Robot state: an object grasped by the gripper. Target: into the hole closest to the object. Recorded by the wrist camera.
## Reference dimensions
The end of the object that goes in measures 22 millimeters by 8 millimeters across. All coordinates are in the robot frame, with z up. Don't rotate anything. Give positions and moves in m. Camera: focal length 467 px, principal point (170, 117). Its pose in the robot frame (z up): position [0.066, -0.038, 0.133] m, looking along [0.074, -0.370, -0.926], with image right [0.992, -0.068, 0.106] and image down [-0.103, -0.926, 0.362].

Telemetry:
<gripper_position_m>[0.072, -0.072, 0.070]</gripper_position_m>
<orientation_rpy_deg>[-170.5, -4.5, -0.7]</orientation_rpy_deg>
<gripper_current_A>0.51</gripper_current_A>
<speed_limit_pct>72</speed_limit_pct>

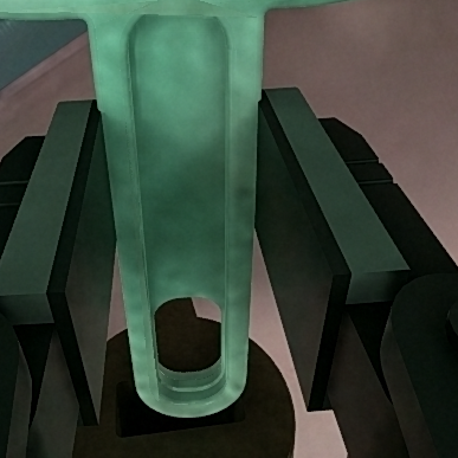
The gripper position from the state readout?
[0.072, -0.072, 0.070]
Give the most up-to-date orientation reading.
[-170.5, -4.5, -0.7]
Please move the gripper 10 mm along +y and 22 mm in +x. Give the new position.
[0.094, -0.062, 0.070]
